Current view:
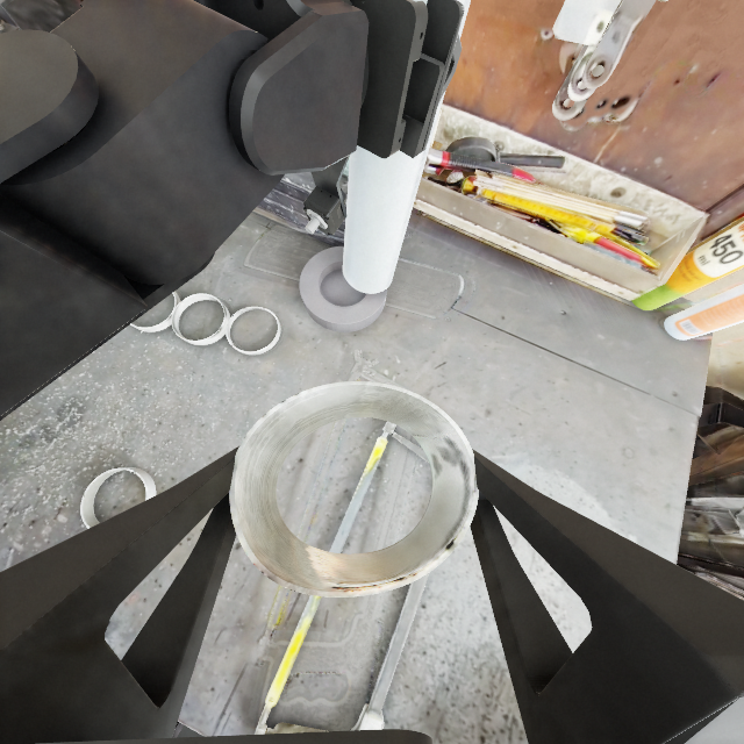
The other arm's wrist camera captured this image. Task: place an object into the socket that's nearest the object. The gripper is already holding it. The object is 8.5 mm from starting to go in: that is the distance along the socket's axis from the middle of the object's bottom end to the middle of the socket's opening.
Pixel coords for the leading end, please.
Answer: [367, 273]
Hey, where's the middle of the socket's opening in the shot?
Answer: [343, 283]
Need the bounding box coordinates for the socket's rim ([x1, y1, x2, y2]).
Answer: [318, 261, 369, 306]
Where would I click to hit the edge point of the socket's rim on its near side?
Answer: [343, 306]
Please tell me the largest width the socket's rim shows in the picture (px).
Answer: 51 px
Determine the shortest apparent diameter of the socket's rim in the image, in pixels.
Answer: 45 px
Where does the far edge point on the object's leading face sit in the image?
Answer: [367, 255]
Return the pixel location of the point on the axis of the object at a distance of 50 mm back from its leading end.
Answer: [372, 245]
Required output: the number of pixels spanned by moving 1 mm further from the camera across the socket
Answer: 0.6
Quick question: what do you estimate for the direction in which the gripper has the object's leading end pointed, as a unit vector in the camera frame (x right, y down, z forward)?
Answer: [-0.14, 0.44, 0.89]
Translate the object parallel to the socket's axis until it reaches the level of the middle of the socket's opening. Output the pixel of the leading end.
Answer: [367, 277]
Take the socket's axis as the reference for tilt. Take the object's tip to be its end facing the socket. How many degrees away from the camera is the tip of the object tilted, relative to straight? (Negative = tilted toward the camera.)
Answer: -11°
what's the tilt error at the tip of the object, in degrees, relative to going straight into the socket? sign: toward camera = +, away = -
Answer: +11°
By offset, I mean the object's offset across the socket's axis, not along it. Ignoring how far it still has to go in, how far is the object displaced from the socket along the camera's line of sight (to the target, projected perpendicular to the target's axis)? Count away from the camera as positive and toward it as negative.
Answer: +11 mm
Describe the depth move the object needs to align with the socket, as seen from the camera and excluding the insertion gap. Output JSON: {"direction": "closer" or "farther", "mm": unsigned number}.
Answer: {"direction": "closer", "mm": 11}
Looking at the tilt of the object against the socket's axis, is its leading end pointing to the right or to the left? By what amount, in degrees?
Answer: left, 5 deg
